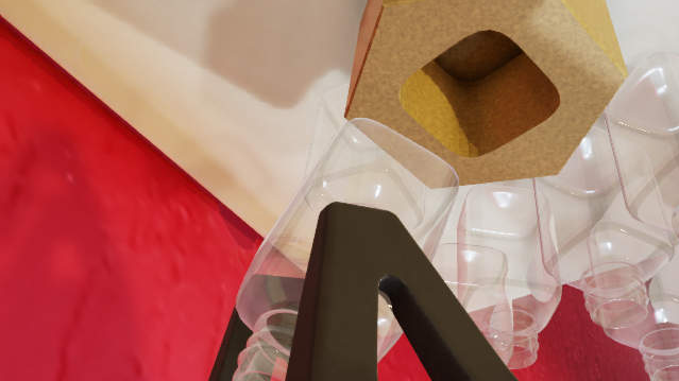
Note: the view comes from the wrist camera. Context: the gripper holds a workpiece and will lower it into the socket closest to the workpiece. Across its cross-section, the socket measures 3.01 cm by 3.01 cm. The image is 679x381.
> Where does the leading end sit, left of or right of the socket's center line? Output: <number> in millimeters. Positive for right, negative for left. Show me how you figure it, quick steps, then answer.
Leading end at (386, 178), socket at (478, 99)
Gap along the axis ≈ 19.1 mm
Pushed straight in, it lands at (391, 123)
Its miss has a component of 85.9 px left
Scale that way ≈ 4.3 px/mm
Offset = 85.9 / 4.3 = 20.0 mm
=> -20.0
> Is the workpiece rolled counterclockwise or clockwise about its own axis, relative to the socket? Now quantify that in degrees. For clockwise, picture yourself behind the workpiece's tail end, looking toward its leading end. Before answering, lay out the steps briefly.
Across its leading end, its midline runs from (332, 147) to (440, 210)
Matched to the socket, that would run from (345, 133) to (425, 222)
So it's rolled about 23° counterclockwise
=> 23° counterclockwise
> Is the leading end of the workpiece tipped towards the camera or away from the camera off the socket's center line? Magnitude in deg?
7° away
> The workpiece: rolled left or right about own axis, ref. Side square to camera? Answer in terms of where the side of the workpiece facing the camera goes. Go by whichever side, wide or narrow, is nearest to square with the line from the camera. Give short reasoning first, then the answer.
Across its leading end, its midline runs from (332, 147) to (440, 210)
Square to the camera, that would run from (330, 150) to (442, 207)
So it's rolled about 4° right
=> Right
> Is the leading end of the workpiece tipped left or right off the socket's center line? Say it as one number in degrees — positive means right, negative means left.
14
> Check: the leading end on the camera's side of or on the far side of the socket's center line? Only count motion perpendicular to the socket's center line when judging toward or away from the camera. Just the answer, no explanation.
Far side
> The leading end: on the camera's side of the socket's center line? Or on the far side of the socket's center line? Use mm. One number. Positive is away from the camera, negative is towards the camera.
7.6
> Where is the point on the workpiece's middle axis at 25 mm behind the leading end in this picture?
(346, 254)
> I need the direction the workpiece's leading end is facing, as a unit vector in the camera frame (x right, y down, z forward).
[0.36, -0.60, 0.72]
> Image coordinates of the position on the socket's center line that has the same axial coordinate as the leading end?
(480, 155)
